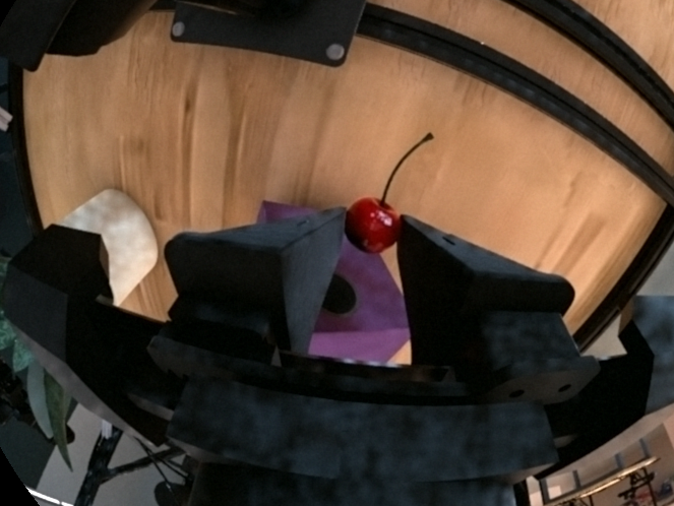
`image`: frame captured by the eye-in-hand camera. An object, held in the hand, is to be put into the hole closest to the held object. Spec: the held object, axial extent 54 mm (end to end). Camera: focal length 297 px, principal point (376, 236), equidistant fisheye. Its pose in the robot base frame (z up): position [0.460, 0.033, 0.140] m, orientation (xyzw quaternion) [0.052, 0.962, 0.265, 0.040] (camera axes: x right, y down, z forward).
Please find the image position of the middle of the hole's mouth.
(333, 292)
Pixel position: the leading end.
(360, 246)
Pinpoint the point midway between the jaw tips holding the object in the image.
(372, 216)
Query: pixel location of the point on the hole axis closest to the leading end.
(361, 243)
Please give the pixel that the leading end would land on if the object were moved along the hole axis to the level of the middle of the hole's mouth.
(332, 294)
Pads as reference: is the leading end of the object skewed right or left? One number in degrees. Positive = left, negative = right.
20
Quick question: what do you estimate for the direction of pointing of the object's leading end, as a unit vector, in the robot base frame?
[0.56, 0.81, 0.14]
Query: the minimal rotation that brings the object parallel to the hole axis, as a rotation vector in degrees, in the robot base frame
[-7, 5, 1]
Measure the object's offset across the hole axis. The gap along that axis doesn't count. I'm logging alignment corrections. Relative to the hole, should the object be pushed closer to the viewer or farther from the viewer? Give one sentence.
It should be pushed farther from the viewer.
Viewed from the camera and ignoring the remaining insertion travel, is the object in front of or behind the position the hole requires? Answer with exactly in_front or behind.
in_front
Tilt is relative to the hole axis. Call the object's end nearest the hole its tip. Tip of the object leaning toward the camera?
Yes
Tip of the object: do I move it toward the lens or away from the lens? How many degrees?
Away from the lens, 8°
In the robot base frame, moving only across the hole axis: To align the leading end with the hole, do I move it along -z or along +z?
-z
